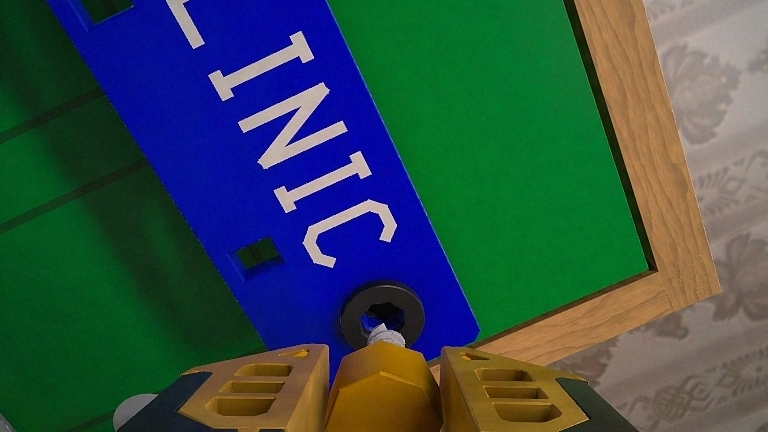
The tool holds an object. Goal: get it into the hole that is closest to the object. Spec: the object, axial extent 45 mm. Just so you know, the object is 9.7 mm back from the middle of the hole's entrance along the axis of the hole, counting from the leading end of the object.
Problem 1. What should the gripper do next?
Swing the object's back end 5° right and 11° away from the camera, pivoting on its leading end. Shift the object 1 mm away from the camera. Then guide it straight in.
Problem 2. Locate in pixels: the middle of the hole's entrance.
(383, 322)
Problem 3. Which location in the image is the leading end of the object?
(386, 339)
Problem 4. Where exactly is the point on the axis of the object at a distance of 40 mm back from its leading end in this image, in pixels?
(383, 415)
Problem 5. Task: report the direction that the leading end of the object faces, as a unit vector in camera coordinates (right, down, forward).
[0.02, -0.26, 0.96]
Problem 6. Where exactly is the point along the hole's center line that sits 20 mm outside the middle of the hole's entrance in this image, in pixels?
(391, 364)
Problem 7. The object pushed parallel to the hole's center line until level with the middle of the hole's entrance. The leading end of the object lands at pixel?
(382, 320)
